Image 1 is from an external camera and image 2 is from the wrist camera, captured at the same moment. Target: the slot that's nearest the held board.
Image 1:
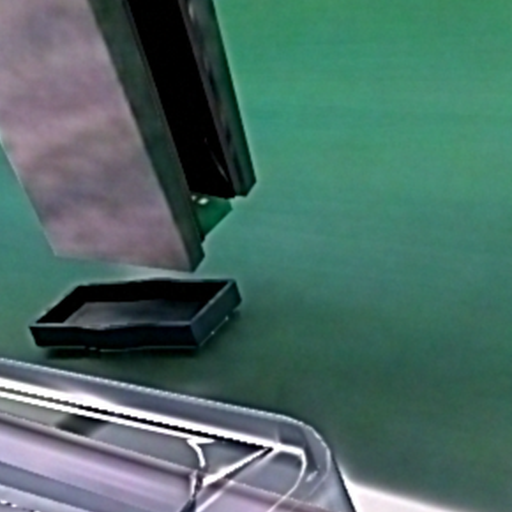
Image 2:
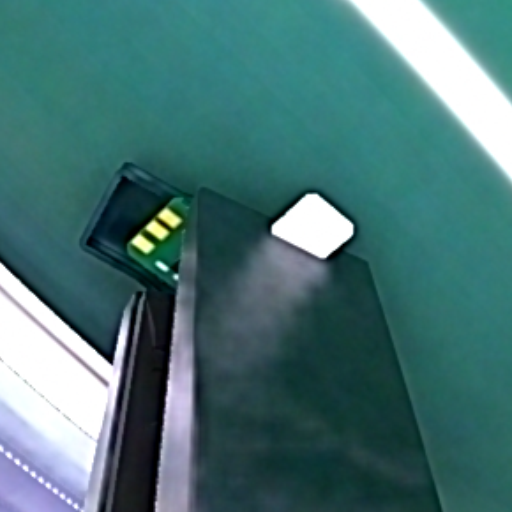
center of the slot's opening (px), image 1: (131, 303)
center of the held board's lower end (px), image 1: (148, 211)
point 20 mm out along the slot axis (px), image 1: (91, 192)
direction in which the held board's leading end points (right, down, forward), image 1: [0.21, 0.75, 0.63]
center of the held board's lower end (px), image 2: (234, 283)
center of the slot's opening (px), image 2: (191, 259)
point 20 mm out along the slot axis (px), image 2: (175, 318)
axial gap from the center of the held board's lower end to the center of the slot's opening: 13.8 mm
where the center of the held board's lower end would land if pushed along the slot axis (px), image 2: (238, 246)
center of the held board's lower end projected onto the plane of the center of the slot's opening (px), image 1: (174, 286)

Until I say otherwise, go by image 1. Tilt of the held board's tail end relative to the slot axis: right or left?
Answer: left

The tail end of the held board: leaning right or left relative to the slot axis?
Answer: left

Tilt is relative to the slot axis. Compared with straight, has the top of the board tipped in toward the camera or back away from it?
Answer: It has tipped 13 degrees in toward the camera.

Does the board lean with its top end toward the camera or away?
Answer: toward

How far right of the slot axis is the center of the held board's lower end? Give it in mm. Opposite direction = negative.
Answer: 7.5

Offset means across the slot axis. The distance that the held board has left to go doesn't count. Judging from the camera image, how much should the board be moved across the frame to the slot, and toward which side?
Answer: 7.5 mm toward the left

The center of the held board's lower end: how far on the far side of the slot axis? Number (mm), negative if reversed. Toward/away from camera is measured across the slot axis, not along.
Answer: 0.9

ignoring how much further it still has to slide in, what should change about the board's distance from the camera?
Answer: make it closer

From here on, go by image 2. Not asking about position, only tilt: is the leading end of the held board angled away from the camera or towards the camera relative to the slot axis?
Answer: towards
